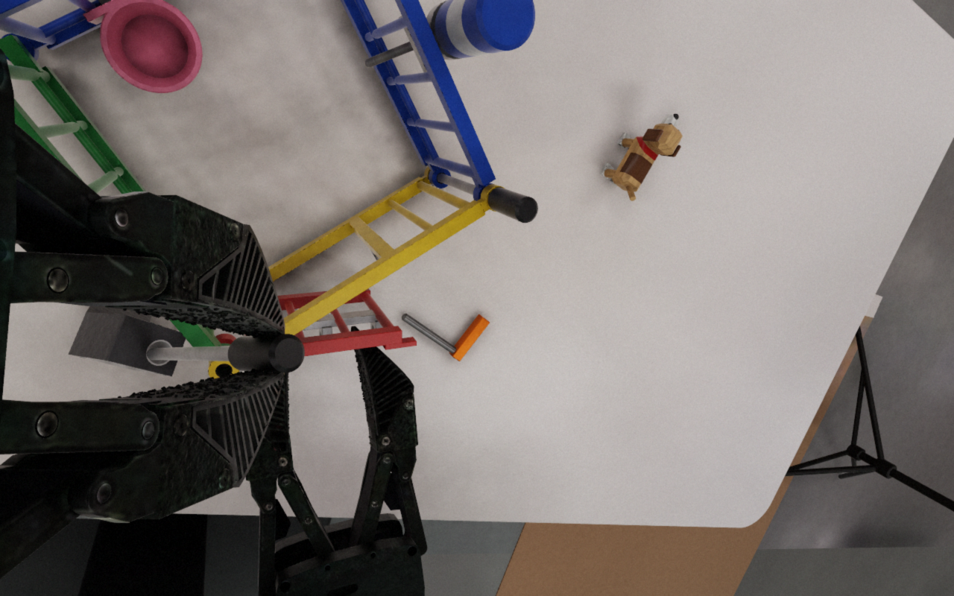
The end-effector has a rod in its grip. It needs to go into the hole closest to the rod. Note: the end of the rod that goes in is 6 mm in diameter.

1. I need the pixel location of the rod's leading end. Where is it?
(149, 354)

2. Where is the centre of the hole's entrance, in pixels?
(159, 352)

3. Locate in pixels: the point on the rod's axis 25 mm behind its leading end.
(166, 353)

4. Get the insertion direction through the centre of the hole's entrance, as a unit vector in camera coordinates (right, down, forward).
[-0.83, -0.01, 0.56]

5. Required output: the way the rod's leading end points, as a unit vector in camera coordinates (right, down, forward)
[-0.73, 0.07, 0.68]

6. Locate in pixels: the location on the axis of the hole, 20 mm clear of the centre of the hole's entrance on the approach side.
(179, 355)

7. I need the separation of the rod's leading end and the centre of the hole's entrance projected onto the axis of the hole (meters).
0.001

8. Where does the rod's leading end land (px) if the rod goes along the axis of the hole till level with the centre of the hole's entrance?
(149, 353)

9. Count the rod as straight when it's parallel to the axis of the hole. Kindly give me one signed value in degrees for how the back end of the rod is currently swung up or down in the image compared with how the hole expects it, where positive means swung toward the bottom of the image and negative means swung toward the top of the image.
-3°

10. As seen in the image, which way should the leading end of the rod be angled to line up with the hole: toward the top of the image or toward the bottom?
top

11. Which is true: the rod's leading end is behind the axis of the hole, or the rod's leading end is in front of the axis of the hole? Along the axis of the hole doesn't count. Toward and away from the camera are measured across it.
in front

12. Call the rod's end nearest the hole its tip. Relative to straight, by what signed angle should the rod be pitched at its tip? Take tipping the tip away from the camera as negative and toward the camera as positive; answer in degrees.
+10°

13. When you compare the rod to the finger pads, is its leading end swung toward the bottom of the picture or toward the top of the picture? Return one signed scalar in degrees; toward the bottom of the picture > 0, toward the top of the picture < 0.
0

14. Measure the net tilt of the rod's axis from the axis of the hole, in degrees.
10
